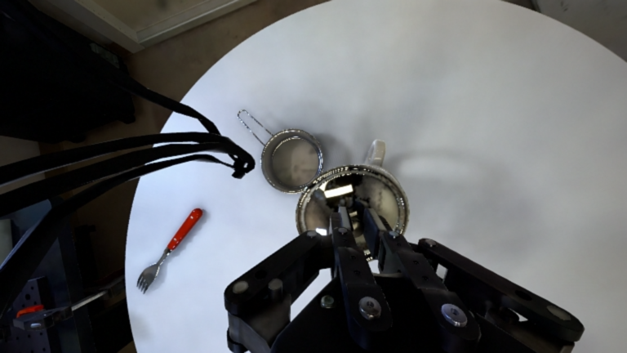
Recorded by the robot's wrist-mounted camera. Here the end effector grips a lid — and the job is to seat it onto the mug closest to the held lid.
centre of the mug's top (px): (365, 200)
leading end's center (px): (351, 217)
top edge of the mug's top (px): (365, 163)
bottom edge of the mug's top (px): (366, 238)
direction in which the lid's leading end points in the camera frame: [0.03, -0.32, 0.95]
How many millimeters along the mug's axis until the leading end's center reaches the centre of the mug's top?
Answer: Unclear when looking along the axis: about 37 to 61 mm. A look from the side would settle it.
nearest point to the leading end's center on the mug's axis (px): (372, 206)
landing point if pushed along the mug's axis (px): (349, 209)
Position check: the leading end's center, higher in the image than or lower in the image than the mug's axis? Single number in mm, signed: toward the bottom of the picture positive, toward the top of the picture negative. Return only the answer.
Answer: 10
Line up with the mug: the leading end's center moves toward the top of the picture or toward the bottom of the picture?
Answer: up
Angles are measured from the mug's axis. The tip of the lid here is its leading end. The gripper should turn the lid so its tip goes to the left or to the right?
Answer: So the tip goes to the right.
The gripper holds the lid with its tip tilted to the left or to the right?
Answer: The tip is tilted to the left.
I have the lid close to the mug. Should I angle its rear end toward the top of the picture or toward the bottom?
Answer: Top
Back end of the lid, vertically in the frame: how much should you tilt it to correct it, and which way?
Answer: 20°, up
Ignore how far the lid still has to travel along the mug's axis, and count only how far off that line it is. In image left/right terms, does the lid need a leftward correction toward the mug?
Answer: No
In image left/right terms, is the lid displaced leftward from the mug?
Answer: Yes
